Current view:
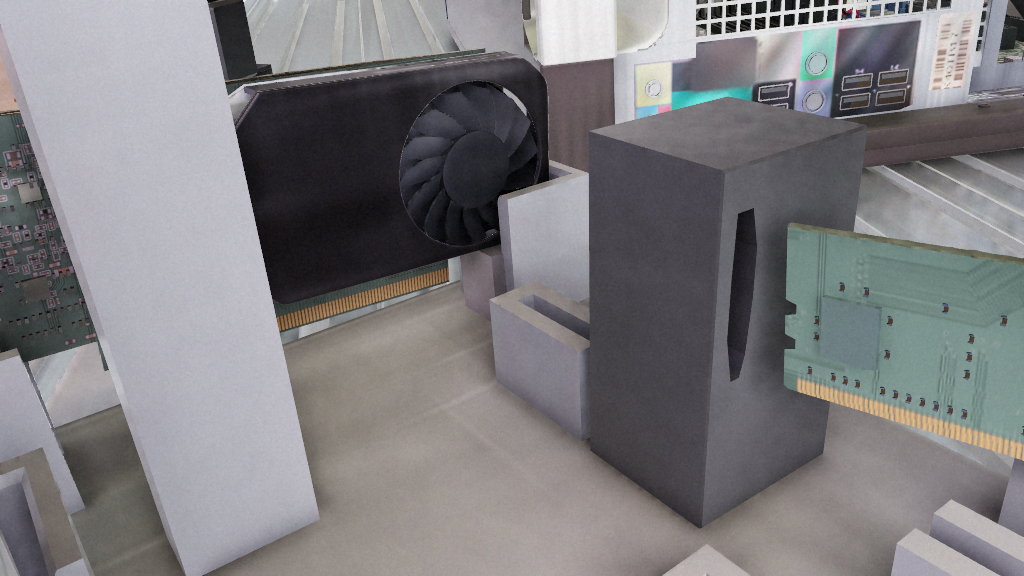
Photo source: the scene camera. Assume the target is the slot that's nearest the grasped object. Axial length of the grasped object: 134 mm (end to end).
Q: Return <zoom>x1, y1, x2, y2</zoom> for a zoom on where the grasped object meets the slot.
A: <zoom>544, 90, 1024, 570</zoom>
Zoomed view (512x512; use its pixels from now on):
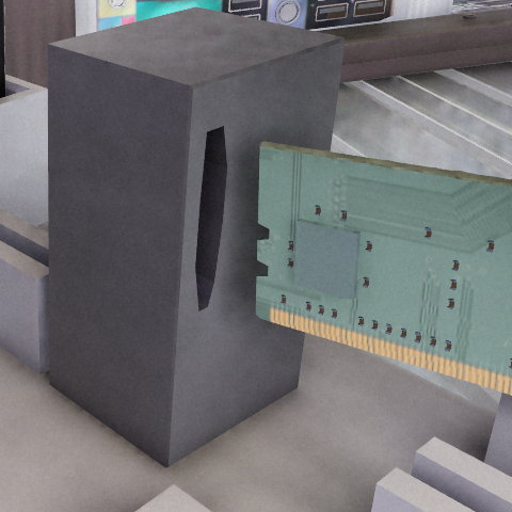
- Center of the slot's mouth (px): [210, 222]
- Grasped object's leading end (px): [258, 232]
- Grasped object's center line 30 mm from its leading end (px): [456, 279]
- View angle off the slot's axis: 56°
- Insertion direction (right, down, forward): [-0.58, -0.33, 0.74]
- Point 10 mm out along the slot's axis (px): [260, 243]
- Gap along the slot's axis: 7.4 mm
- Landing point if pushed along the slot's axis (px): [222, 217]

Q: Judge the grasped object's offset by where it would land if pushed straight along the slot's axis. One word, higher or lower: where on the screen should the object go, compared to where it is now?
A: lower

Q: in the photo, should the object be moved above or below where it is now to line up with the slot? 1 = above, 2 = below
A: 2

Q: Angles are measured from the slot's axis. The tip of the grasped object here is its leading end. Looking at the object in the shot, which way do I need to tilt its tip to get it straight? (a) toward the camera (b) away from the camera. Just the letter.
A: b

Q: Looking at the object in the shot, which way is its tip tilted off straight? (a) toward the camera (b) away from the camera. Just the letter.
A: a

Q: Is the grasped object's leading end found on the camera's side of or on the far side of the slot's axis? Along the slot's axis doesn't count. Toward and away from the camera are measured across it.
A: Far side

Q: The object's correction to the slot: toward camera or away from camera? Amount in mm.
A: Toward camera, 2.5 mm.

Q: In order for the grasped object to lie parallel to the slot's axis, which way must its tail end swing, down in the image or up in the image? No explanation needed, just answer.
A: Down
